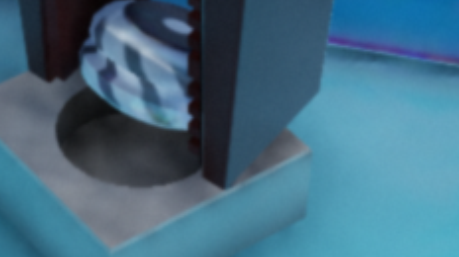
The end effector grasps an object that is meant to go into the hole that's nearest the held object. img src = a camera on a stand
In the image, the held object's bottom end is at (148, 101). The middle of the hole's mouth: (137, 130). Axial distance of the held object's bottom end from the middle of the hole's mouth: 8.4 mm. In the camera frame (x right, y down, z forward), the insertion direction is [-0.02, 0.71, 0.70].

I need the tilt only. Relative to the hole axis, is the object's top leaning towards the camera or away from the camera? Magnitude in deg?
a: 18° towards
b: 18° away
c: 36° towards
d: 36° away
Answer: b
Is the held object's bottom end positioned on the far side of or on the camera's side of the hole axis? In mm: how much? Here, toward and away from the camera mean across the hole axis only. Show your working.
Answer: Bottom at (148, 101), hole at (137, 130)
Gap along the axis ≈ 8.4 mm
Pushed straight in, it lands at (147, 146)
Its miss has a component of 15.6 px towards the camera
Scale that way ≈ 4.82 px/mm
Offset = 15.6 / 4.82 = 3.2 mm
Answer: 3.2 mm to the camera's side
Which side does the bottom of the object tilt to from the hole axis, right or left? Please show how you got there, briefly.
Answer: Bottom at (148, 101)
10 mm back along its center line: (173, 38)
If it were straight, that would be at (150, 46)
The difference has a component of 22.2 px right
At about 7.38 px/mm, that's 22.2 / 7.38 = 3.0 mm
Its top leans asin(3.0 / 10) = 17° that way, so its bottom points left
Answer: Left
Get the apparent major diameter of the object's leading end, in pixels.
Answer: 144
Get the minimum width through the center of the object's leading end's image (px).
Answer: 56
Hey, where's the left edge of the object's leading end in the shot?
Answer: (80, 79)
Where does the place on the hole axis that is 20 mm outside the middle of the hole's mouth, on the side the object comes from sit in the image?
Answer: (141, 21)
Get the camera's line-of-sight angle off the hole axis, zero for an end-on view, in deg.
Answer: 47
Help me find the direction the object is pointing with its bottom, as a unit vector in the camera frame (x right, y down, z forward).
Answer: [-0.33, 0.84, 0.43]
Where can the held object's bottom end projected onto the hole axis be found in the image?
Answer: (139, 85)
